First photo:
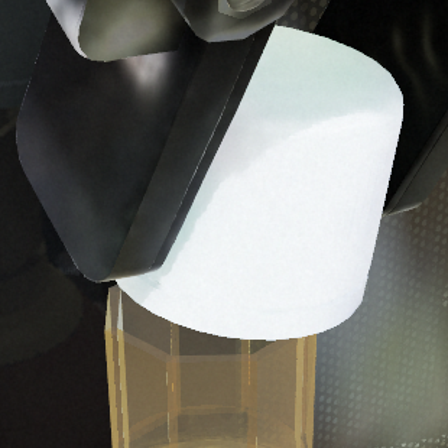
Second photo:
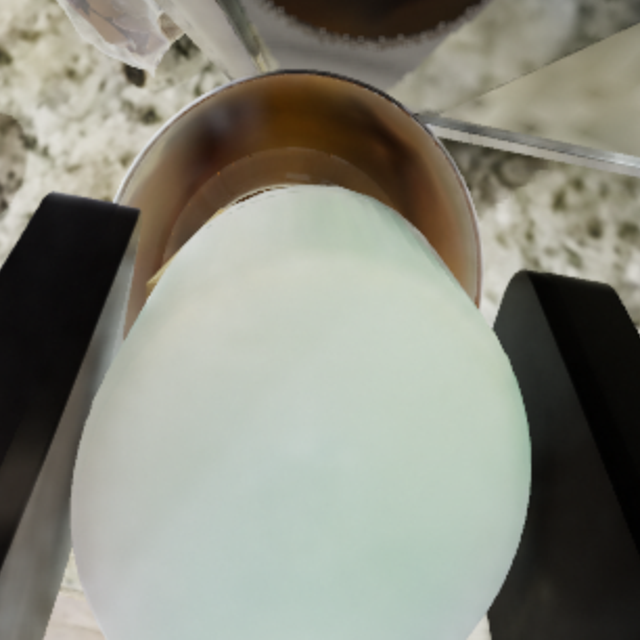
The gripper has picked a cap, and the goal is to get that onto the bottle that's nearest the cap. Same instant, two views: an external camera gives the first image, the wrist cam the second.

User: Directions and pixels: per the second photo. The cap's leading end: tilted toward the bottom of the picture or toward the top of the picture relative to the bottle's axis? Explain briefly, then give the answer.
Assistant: Leading end at (302, 351)
20 mm back along its center line: (319, 444)
If it were straight, that would be at (294, 413)
The difference has a component of 32.0 px toward the bottom of the picture
At about 15.49 px/mm, that's 32.0 / 15.49 = 2.1 mm
Its back end leans asin(2.1 / 20) = 6° that way, so its leading end points toward the top of the picture
Final answer: up
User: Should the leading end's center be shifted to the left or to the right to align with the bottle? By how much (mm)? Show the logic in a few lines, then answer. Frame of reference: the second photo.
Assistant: Leading end at (302, 351), bottle at (268, 333)
Gap along the axis ≈ 3.9 mm
Pushed straight on, it lands at (303, 342)
Its miss has a component of 35.2 px to the right
Scale that way ≈ 10.21 px/mm
Offset = 35.2 / 10.21 = 3.4 mm
Final answer: 3.4 mm left
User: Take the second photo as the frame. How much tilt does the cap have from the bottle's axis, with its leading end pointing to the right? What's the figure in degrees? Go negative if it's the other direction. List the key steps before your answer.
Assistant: Leading end at (302, 351)
20 mm back along its center line: (319, 444)
If it were straight, that would be at (294, 413)
The difference has a component of 25.5 px to the right
At about 14.49 px/mm, that's 25.5 / 14.49 = 1.8 mm
Its back end leans asin(1.8 / 20) = 5° that way, so its leading end points to the left
Final answer: -5
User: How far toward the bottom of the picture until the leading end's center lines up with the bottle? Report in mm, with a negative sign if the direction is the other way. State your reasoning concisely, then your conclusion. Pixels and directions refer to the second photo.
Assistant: Leading end at (302, 351), bottle at (268, 333)
Gap along the axis ≈ 3.9 mm
Pushed straight on, it lands at (303, 342)
Its miss has a component of 9.8 px toward the bottom of the picture
Scale that way ≈ 10.71 px/mm
Offset = 9.8 / 10.71 = 0.9 mm
Final answer: -0.9
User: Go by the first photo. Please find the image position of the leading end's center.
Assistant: (236, 269)
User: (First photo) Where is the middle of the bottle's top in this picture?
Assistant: (209, 306)
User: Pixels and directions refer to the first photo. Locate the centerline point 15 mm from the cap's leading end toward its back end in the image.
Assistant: (254, 149)
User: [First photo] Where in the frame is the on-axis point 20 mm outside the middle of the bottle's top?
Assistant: (207, 145)
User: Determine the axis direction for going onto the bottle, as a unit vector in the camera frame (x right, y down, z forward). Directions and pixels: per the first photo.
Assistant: [0.00, 0.82, 0.57]
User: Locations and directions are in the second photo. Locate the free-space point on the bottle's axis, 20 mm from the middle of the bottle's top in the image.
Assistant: (249, 385)
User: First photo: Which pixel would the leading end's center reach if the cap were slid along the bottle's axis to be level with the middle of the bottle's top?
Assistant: (236, 299)
